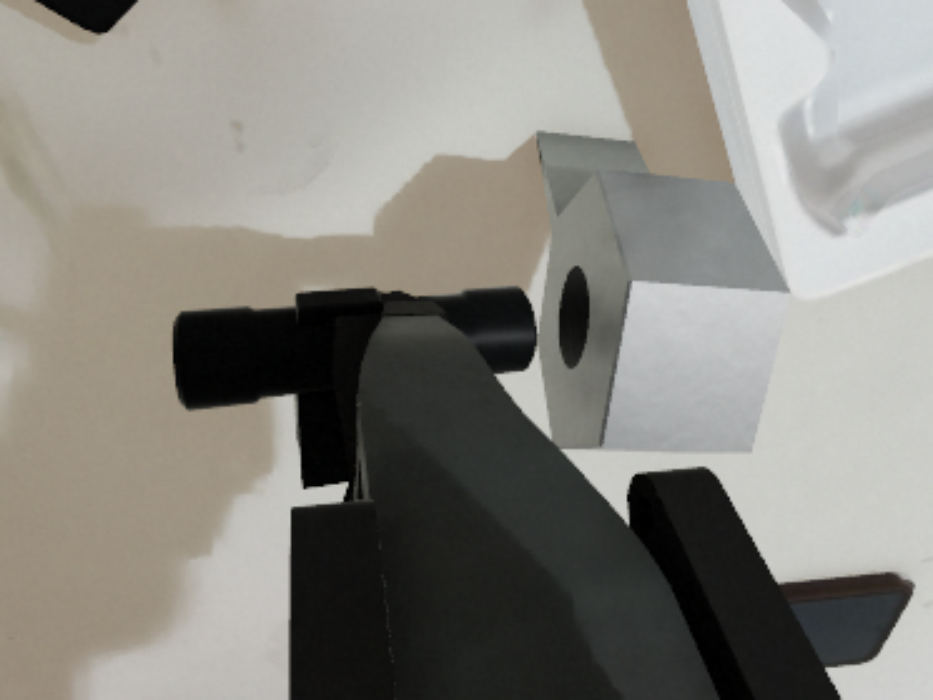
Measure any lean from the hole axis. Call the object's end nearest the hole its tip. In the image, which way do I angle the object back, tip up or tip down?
Tip down
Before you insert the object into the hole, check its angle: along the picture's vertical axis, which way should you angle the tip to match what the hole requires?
Down
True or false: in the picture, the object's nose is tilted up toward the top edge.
True
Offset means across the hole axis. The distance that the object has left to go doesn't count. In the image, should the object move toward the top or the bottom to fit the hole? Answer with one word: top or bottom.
top
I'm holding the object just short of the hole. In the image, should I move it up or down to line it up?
up
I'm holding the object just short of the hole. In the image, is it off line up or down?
down
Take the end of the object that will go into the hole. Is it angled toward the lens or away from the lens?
Away from the lens
